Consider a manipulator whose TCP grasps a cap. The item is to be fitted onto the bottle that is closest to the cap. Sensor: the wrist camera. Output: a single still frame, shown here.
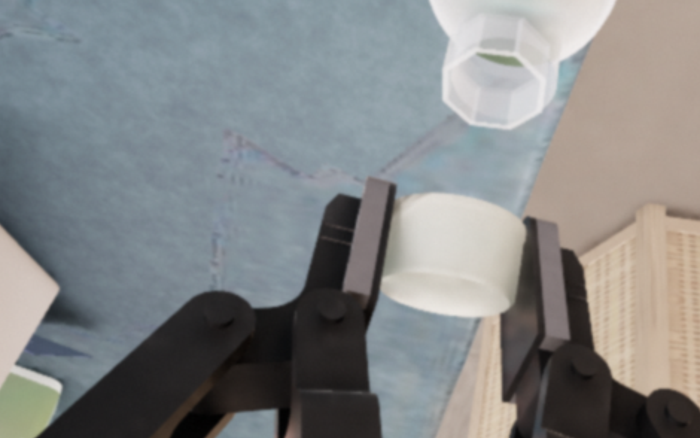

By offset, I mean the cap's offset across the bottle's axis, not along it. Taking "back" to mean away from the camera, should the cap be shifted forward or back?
forward
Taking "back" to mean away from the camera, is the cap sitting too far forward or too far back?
too far back
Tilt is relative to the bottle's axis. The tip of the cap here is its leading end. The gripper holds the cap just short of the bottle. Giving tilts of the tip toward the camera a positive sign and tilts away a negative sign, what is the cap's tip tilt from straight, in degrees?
+17°
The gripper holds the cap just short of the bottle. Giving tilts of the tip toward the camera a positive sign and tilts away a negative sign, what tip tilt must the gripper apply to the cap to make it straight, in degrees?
-17°
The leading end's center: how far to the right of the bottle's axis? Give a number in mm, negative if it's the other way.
-3.1
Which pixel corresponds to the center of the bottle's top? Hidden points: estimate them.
(493, 90)
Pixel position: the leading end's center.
(456, 223)
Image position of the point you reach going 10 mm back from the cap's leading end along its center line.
(449, 265)
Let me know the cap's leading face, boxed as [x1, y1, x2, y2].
[387, 192, 526, 250]
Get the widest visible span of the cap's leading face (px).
141 px
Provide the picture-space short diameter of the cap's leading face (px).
53 px
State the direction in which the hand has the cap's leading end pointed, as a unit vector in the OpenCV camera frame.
[0.15, -0.89, 0.42]
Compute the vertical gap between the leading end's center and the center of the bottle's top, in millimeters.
31.3 mm
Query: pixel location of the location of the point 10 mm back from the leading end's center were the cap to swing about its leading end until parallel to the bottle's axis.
(449, 259)
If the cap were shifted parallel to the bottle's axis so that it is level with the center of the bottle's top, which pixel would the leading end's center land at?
(473, 127)
